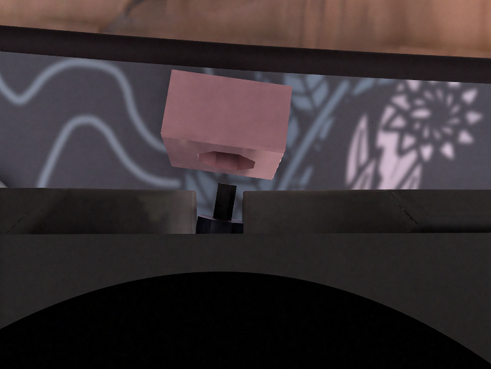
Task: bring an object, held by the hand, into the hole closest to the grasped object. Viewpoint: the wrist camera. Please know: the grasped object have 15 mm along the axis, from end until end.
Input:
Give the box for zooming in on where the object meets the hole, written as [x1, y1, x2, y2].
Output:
[150, 110, 290, 250]
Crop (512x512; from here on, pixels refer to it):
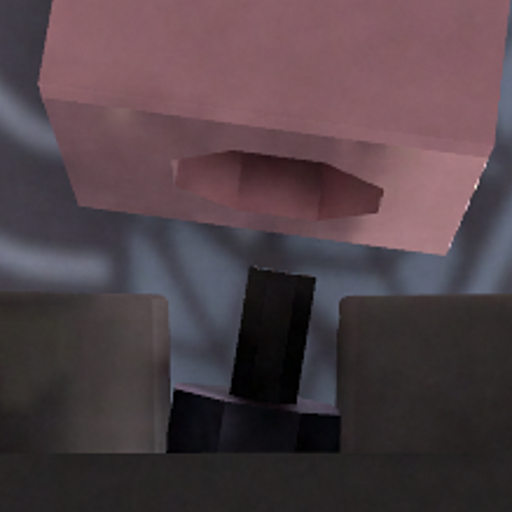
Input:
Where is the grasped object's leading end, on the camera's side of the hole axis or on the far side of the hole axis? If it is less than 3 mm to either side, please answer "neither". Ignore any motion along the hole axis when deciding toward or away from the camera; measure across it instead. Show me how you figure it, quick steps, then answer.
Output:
Leading end at (282, 271), hole at (277, 187)
Gap along the axis ≈ 2.9 mm
Pushed straight in, it lands at (289, 219)
Its miss has a component of 30.2 px away from the camera
Scale that way ≈ 5.09 px/mm
Offset = 30.2 / 5.09 = 5.9 mm
So: Far side
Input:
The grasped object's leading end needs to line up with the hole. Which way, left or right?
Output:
Left
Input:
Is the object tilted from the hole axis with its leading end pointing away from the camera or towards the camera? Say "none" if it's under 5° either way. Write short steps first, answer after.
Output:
If it were straight, the object would be seen about 76° from end-on
It's seen about 91° from end-on
Its rear end leans 91 - 76 = 15° away from the camera, so its leading end points towards the camera
So: Towards
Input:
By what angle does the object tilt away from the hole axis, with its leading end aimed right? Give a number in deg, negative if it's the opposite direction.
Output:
1
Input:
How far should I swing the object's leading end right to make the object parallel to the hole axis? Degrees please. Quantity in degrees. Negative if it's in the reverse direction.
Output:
-1
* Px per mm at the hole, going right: 19.3
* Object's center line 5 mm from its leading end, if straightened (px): (270, 361)
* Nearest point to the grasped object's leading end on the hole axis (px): (269, 242)
